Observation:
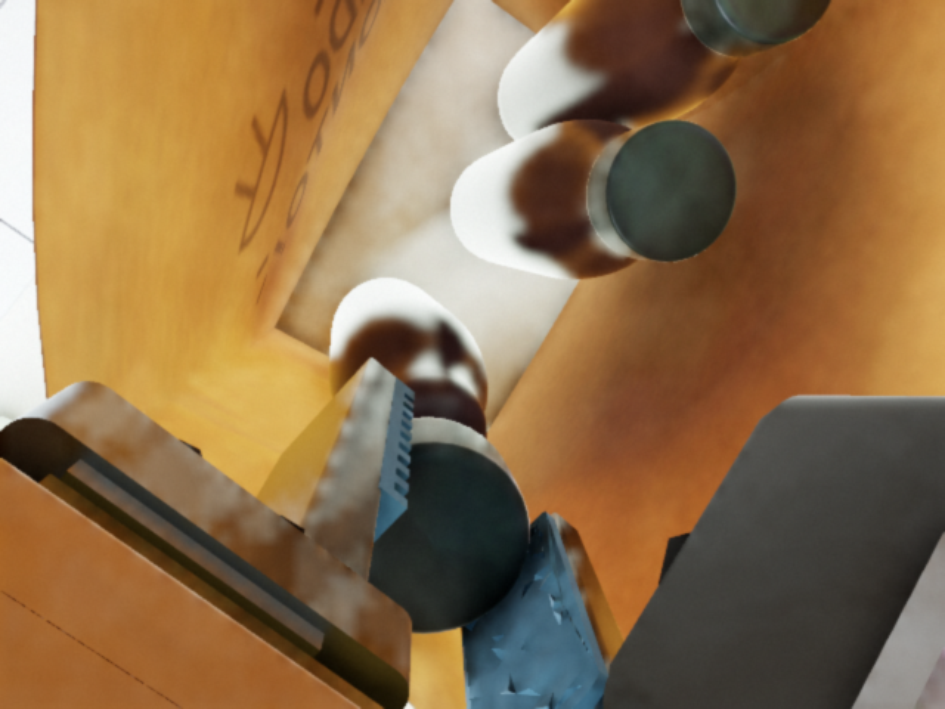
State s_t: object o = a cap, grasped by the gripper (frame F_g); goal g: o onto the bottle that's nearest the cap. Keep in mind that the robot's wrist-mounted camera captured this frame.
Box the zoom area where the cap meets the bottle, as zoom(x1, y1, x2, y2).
zoom(230, 270, 570, 610)
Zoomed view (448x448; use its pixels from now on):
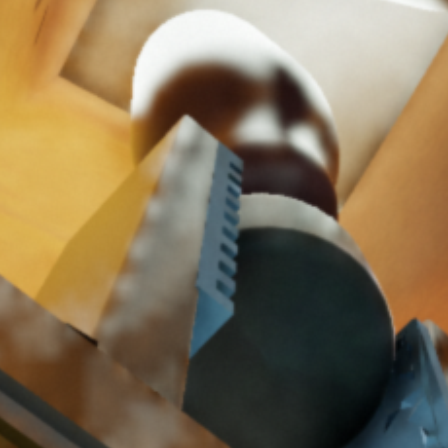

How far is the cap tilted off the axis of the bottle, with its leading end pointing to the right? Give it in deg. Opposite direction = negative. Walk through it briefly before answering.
Leading end at (255, 308)
10 mm back along its center line: (261, 341)
If it were straight, that would be at (265, 339)
The difference has a component of 5.0 px to the left
At about 8.38 px/mm, that's 5.0 / 8.38 = 0.6 mm
Its rear end leans asin(0.6 / 10) = 3° that way, so its leading end points to the right
=> +3

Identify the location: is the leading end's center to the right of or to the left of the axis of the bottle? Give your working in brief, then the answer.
Leading end at (255, 308), bottle at (270, 225)
Gap along the axis ≈ 38.4 mm
Pushed straight on, it lands at (229, 222)
Its miss has a component of 37.2 px to the left
Scale that way ≈ 5.86 px/mm
Offset = 37.2 / 5.86 = 6.3 mm
=> left

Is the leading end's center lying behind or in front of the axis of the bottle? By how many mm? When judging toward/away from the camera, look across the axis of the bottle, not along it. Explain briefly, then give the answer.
Leading end at (255, 308), bottle at (270, 225)
Gap along the axis ≈ 38.4 mm
Pushed straight on, it lands at (229, 222)
Its miss has a component of 17.7 px toward the viewer
Scale that way ≈ 5.55 px/mm
Offset = 17.7 / 5.55 = 3.2 mm
=> 3.2 mm in front

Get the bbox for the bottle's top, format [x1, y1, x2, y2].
[208, 165, 330, 283]

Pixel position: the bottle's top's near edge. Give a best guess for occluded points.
(249, 169)

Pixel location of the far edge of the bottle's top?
(290, 279)

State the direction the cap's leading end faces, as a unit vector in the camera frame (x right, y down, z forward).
[-0.13, -0.20, 0.97]
